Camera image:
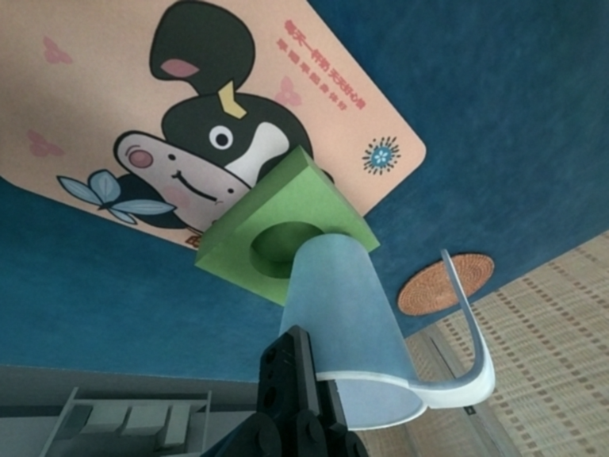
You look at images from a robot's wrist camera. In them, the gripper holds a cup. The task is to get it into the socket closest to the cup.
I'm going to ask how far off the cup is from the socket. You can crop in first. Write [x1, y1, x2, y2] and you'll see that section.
[150, 70, 500, 420]
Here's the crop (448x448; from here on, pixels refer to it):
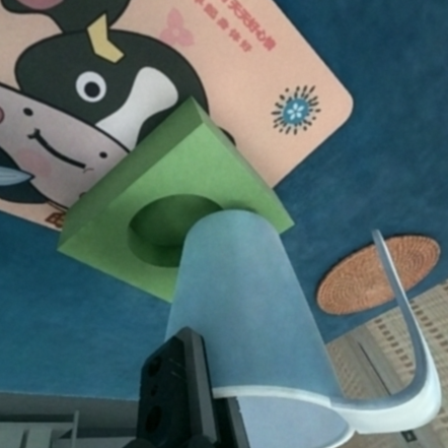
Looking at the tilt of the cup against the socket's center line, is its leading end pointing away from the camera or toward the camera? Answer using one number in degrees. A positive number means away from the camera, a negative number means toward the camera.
6.2
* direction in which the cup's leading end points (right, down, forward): [0.03, -0.59, 0.81]
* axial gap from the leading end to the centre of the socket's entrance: 7.1 mm
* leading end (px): x=231, y=244
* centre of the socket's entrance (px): x=179, y=234
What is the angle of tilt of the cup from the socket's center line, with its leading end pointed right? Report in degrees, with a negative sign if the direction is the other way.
10.7
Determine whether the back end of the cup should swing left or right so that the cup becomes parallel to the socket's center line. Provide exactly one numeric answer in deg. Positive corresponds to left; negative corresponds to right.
-10.7
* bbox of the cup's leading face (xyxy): [186, 208, 276, 273]
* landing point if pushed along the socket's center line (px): x=228, y=236
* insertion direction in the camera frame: [-0.18, -0.63, 0.75]
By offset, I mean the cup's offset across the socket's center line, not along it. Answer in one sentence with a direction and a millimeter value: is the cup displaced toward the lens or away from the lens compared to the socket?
It is displaced 14.3 mm away from the lens.
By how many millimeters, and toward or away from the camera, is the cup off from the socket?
14.3 mm away from the camera.
